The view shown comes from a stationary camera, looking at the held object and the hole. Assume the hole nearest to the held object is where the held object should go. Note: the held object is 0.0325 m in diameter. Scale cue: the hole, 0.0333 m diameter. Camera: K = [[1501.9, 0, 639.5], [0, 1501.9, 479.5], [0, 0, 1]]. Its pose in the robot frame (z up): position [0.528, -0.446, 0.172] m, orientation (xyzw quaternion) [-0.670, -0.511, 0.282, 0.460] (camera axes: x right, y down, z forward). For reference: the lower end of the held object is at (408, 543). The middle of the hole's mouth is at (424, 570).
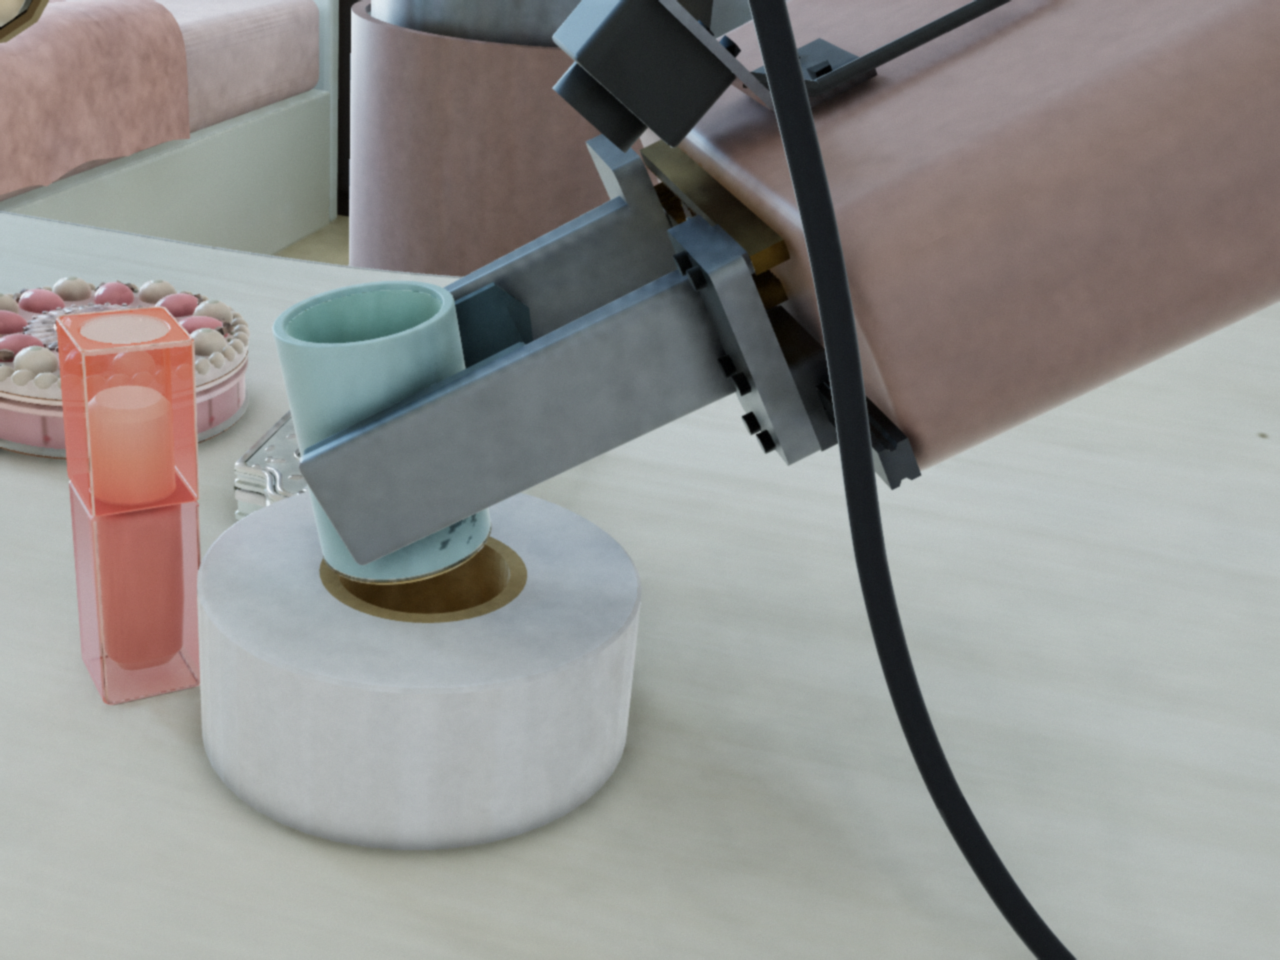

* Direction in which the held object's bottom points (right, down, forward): [0.10, 0.88, 0.46]
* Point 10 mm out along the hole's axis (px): (426, 524)
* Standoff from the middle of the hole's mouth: 6 mm
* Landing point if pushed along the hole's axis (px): (407, 569)
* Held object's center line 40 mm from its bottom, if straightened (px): (414, 348)

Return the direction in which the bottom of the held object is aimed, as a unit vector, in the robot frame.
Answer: [0.02, 0.19, -0.98]

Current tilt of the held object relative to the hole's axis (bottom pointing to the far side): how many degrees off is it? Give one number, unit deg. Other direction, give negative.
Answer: +1.1

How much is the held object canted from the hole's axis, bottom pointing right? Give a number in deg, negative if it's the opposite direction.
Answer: +11.2

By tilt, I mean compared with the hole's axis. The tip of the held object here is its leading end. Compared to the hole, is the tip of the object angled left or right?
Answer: Right.

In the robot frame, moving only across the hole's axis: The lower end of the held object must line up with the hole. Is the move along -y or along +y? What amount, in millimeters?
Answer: +y, 3 mm

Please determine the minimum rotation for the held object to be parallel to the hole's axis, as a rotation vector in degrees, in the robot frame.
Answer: [-11, 1, 0]

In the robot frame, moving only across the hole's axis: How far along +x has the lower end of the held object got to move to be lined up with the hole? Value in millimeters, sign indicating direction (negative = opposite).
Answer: +1

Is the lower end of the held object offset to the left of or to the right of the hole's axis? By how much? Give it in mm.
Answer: Left, 3 mm

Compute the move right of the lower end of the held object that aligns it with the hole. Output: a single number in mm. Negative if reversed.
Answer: +3
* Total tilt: 11.2°
